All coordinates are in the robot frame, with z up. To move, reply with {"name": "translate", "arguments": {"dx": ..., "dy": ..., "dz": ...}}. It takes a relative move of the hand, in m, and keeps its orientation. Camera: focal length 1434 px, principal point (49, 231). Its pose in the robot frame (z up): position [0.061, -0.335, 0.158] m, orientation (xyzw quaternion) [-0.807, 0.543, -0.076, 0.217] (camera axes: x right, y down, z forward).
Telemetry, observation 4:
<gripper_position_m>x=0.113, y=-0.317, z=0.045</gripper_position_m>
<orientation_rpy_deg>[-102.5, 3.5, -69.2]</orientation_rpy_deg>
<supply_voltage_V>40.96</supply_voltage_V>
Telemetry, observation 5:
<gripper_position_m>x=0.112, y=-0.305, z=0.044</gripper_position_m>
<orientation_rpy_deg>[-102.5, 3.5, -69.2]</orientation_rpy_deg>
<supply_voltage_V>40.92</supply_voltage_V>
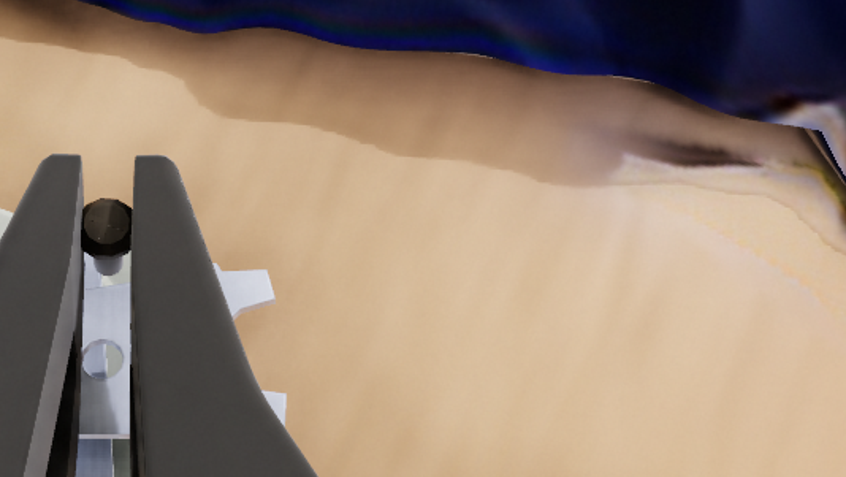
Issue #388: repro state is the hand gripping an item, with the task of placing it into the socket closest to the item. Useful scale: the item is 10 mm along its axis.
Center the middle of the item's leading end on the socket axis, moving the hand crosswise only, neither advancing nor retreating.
{"name": "translate", "arguments": {"dx": -0.005, "dy": 0.000, "dz": 0.000}}
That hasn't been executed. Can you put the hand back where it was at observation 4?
{"name": "translate", "arguments": {"dx": 0.001, "dy": -0.012, "dz": 0.001}}
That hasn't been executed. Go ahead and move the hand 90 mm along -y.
{"name": "translate", "arguments": {"dx": 0.000, "dy": -0.090, "dz": 0.000}}
